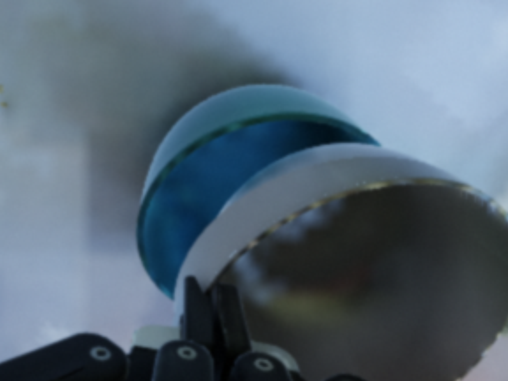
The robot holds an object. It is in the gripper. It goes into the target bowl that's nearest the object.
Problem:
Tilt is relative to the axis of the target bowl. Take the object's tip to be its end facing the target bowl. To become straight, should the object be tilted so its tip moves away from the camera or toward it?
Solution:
It should be tilted so its tip moves toward the camera.
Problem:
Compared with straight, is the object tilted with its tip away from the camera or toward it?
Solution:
It's tilted with its tip away from the camera.
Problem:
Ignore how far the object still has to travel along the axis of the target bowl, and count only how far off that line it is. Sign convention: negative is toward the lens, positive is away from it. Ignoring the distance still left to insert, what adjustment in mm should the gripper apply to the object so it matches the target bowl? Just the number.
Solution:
9.2
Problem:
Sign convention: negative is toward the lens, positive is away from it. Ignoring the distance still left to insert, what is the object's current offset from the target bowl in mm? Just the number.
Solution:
-9.2
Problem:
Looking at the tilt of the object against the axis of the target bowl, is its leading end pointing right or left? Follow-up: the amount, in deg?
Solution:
3° left
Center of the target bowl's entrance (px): (275, 233)
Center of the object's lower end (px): (314, 228)
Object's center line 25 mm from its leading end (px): (334, 267)
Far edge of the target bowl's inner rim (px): (305, 308)
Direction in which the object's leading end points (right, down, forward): [-0.27, -0.39, 0.88]
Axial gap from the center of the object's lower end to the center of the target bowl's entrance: 15.0 mm
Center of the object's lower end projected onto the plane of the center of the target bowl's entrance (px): (305, 205)
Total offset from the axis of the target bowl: 18.5 mm
